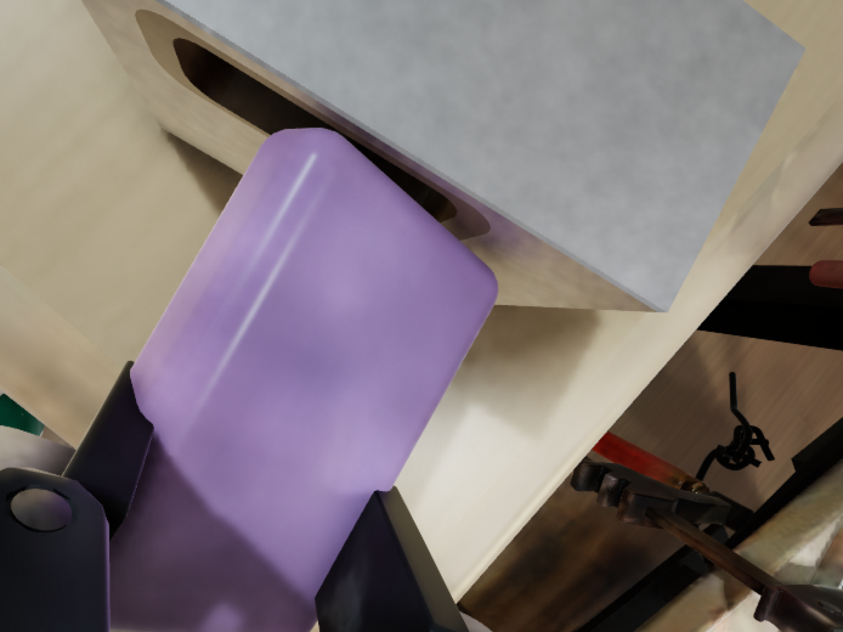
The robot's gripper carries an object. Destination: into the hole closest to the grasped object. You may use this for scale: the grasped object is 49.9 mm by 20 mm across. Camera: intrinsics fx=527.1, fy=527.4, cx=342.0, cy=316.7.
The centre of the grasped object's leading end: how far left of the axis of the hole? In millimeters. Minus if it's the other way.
-17.9
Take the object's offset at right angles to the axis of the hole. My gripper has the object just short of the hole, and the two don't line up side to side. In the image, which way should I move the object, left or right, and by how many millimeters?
Left, 17.9 mm
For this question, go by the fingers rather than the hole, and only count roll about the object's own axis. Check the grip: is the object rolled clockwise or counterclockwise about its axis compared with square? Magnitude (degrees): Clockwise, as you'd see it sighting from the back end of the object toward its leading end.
clockwise, 19 degrees
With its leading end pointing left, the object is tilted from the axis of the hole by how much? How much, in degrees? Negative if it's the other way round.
-1
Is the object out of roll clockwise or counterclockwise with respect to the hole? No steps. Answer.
clockwise
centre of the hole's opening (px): (317, 143)
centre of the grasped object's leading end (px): (403, 204)
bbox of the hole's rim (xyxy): [165, 24, 469, 228]
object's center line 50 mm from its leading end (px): (257, 460)
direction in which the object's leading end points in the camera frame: [0.50, -0.87, 0.03]
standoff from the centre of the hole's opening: 2.1 mm
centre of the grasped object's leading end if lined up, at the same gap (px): (311, 153)
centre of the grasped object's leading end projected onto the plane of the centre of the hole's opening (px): (409, 194)
